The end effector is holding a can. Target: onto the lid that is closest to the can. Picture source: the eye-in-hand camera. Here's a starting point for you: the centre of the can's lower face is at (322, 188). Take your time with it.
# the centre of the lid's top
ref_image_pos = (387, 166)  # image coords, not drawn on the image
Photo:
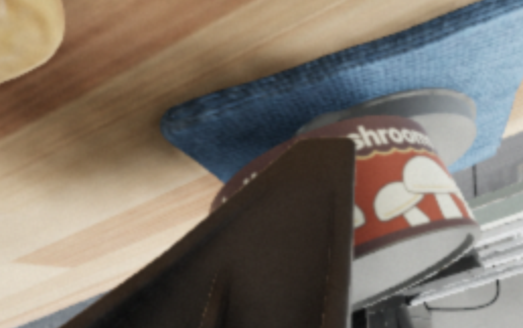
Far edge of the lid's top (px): (391, 194)
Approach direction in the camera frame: [-0.25, -0.90, 0.34]
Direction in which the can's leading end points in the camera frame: [-0.36, -0.85, 0.39]
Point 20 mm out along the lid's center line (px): (406, 220)
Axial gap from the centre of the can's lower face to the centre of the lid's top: 10.2 mm
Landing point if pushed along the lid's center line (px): (313, 157)

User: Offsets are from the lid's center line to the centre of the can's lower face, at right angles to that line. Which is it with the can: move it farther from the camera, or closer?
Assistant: Move it farther from the camera, 26.1 mm.

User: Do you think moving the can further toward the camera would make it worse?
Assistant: Yes

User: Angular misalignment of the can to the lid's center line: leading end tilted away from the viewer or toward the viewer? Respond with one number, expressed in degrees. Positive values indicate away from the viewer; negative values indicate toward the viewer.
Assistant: 2

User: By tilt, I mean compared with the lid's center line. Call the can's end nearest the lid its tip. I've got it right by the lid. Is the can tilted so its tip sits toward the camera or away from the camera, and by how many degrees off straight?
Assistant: Tip away from the camera, 2°

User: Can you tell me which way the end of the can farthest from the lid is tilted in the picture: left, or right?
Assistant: Right

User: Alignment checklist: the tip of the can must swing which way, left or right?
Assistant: right
